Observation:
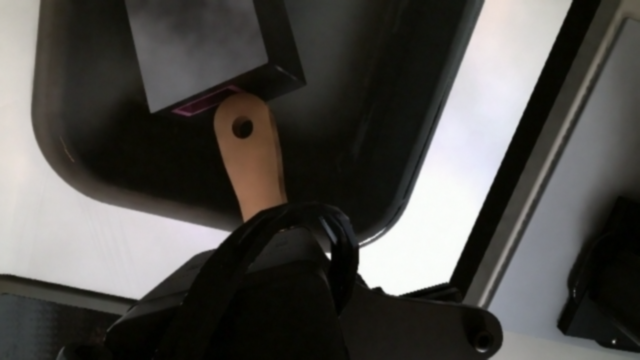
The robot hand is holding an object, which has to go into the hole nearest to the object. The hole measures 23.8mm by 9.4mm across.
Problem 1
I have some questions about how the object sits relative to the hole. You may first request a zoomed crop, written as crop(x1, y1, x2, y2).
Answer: crop(140, 30, 340, 230)
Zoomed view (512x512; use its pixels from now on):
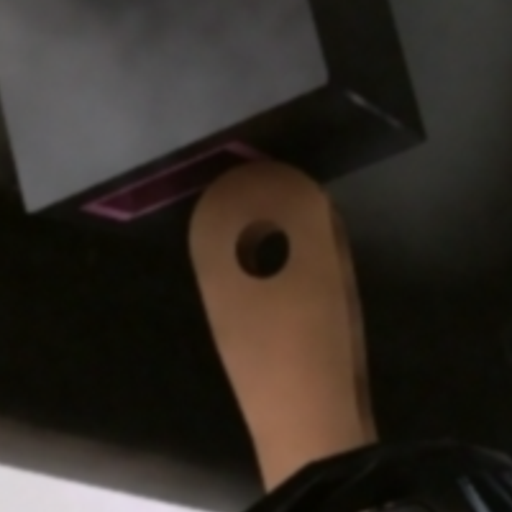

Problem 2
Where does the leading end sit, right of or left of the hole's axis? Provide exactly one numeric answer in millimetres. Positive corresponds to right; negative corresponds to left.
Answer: 11.3

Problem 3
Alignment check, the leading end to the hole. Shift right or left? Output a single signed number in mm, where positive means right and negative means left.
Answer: -11.3

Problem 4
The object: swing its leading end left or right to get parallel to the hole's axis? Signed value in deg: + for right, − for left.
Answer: 0

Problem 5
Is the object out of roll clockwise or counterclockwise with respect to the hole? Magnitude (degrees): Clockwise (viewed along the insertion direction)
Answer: Clockwise, 10°

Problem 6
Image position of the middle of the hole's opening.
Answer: (176,183)

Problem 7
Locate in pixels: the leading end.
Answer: (251,170)

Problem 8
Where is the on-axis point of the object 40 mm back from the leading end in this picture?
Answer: (313,423)

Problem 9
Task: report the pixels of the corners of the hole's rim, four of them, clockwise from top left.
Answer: (94,204), (224,148), (258,162), (133,214)

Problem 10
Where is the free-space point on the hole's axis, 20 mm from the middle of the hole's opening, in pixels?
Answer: (207,307)

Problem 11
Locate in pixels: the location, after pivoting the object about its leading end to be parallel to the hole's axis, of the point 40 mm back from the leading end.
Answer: (315,423)

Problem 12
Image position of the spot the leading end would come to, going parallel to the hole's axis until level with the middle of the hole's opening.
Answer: (249,162)

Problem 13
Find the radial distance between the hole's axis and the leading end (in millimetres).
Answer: 11.5 mm
